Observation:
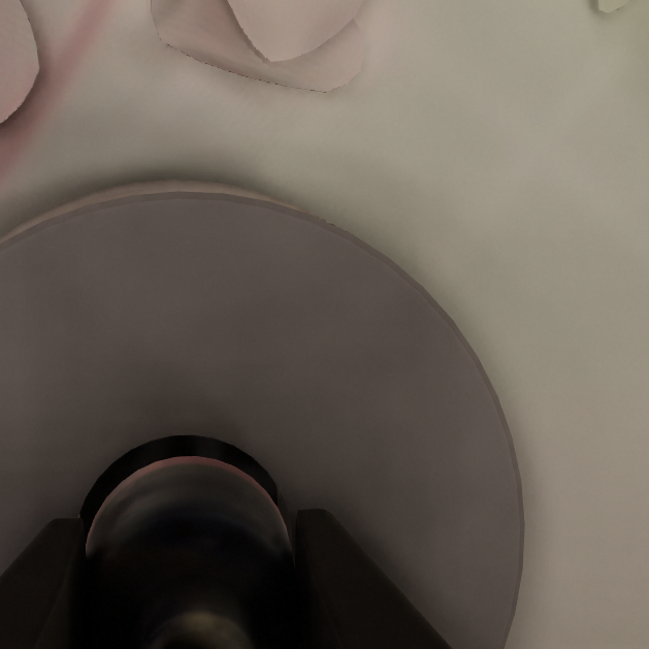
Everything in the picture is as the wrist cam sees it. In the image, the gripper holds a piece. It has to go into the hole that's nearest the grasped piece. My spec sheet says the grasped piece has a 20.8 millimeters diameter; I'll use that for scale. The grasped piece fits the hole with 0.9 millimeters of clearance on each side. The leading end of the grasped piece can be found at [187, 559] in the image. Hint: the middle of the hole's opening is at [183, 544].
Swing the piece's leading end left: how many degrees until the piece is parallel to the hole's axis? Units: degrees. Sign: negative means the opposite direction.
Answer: 1
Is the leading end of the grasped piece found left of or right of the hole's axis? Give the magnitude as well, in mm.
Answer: Right, 0.2 mm
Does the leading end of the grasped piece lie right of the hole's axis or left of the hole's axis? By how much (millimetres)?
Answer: Right, 0.2 mm
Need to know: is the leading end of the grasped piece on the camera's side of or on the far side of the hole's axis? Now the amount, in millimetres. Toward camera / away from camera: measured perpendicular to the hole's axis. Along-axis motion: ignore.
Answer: Far side, 0.3 mm
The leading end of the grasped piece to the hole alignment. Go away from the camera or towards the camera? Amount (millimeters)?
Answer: Towards, 0.3 mm
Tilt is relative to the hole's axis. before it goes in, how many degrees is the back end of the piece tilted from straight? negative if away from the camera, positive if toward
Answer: +5°
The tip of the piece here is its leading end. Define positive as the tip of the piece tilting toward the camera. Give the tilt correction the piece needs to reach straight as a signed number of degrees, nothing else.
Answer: 5
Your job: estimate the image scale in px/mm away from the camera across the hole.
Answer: 9.6
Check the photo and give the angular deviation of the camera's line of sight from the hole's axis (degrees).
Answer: 20°
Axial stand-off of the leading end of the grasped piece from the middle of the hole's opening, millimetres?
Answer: 3.6 mm
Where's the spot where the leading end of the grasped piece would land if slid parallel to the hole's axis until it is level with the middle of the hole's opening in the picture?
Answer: [186, 546]
